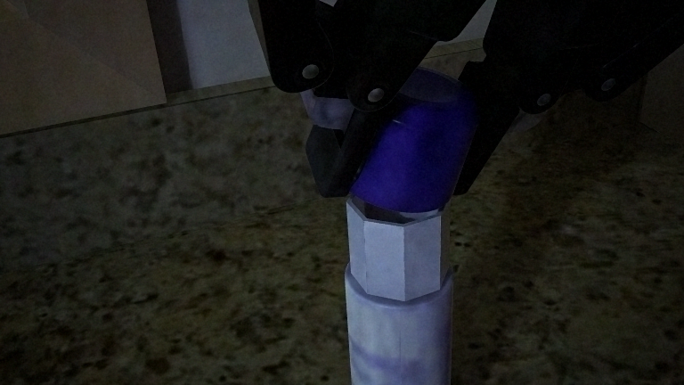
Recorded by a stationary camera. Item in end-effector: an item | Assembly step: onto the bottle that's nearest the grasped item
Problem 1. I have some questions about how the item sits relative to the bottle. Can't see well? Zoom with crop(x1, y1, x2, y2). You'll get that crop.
crop(270, 30, 510, 270)
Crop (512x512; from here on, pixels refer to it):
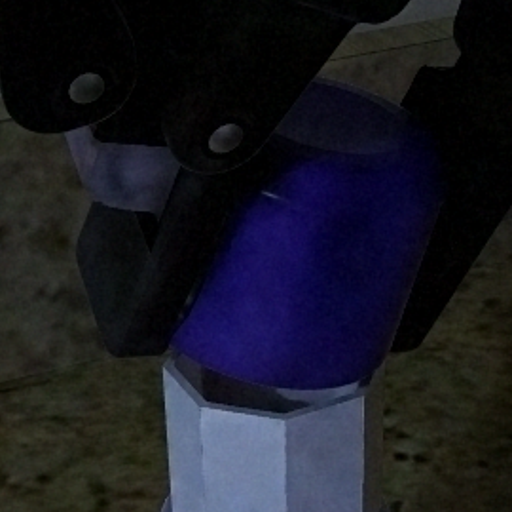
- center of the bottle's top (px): (272, 358)
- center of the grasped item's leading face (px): (261, 321)
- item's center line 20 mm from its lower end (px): (295, 193)
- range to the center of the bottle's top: 21.1 cm
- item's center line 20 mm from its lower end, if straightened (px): (257, 190)
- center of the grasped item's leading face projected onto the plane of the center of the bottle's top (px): (262, 361)

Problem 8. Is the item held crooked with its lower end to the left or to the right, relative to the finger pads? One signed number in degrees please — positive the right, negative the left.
0.7

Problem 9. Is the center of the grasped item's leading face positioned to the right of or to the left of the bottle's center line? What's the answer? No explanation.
left

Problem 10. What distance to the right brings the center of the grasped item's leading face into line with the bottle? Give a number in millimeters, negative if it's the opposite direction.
1.5
